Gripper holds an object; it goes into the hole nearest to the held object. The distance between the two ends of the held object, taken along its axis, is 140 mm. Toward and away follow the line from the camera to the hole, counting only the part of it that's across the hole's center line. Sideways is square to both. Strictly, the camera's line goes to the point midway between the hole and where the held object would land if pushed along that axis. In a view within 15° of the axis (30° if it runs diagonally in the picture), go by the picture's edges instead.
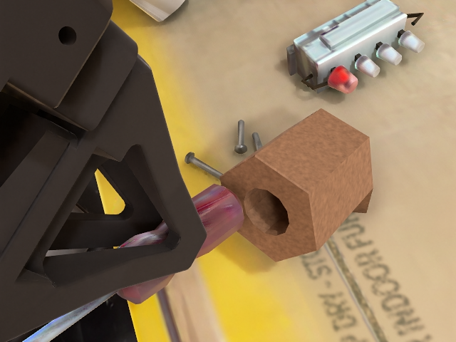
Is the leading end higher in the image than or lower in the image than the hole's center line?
Higher

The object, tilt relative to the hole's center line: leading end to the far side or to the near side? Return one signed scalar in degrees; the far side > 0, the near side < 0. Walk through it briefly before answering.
If it were straight, the object would be seen about 52° from end-on
It's seen about 58° from end-on
Its tail end leans 58 - 52 = 6° to the far side, so its leading end points to the near side
So: -6

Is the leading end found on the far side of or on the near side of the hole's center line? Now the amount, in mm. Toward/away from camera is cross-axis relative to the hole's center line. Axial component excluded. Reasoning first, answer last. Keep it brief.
Leading end at (231, 202), hole at (265, 212)
Gap along the axis ≈ 3.7 mm
Pushed straight in, it lands at (237, 197)
Its miss has a component of 12.5 px to the far side
Scale that way ≈ 1.6 px/mm
Offset = 12.5 / 1.6 = 7.8 mm
So: 7.8 mm to the far side

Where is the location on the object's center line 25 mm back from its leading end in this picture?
(185, 235)

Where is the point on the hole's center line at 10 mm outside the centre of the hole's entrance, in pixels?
(250, 225)

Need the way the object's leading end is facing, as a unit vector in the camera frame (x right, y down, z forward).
[0.69, -0.45, 0.56]
